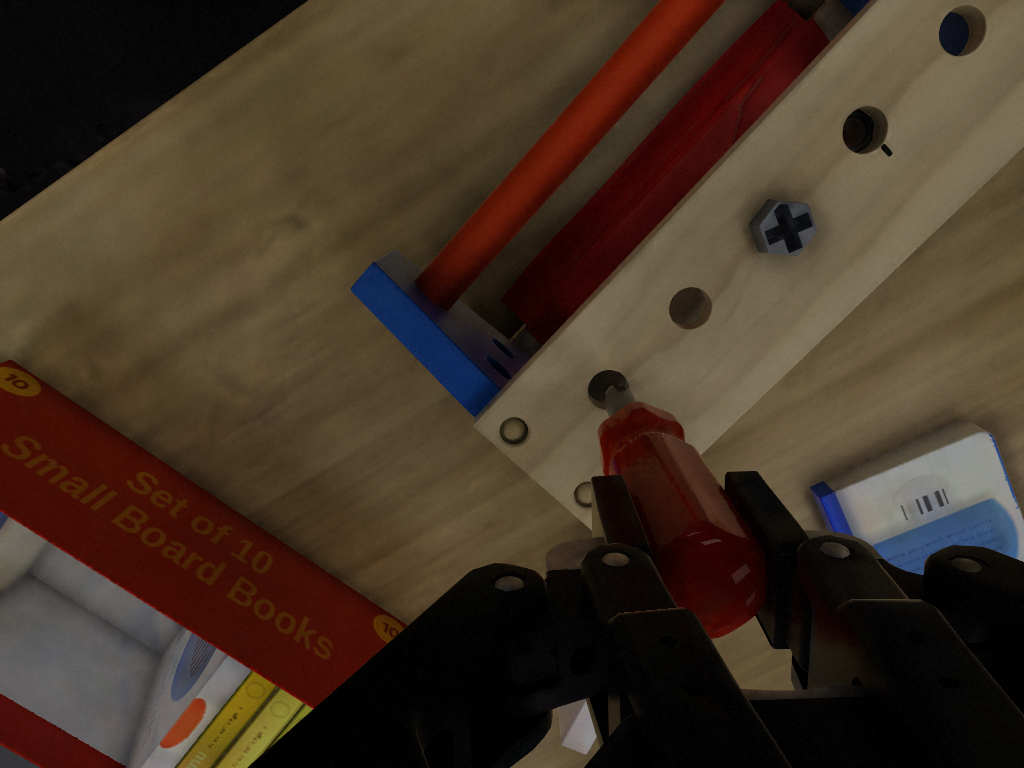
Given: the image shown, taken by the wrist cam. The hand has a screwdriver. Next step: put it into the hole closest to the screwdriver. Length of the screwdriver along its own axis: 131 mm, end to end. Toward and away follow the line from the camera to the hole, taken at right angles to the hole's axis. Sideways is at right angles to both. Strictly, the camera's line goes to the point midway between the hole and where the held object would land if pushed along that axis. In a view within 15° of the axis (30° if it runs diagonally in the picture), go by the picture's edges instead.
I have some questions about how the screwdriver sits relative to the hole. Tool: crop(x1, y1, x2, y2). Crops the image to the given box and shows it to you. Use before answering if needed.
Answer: crop(560, 330, 660, 430)
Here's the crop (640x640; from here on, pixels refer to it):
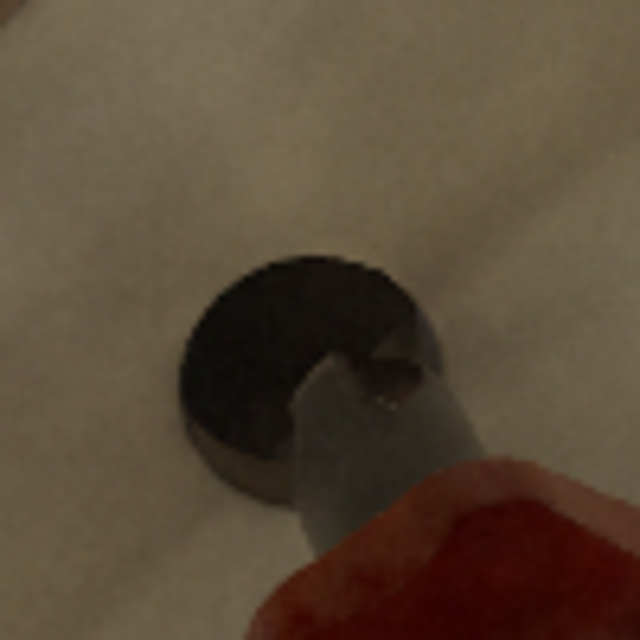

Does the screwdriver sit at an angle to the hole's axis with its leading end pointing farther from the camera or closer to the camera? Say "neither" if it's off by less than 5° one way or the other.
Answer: neither
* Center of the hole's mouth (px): (312, 384)
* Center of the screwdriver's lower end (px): (345, 387)
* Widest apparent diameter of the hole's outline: 263 px
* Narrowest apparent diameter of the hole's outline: 247 px
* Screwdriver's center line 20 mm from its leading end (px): (397, 497)
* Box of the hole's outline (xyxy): [181, 258, 442, 508]
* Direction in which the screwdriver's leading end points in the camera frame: [0.00, -0.28, 0.96]
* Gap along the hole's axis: 2.0 mm
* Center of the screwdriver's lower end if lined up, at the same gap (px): (316, 394)
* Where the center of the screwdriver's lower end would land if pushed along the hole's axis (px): (340, 377)
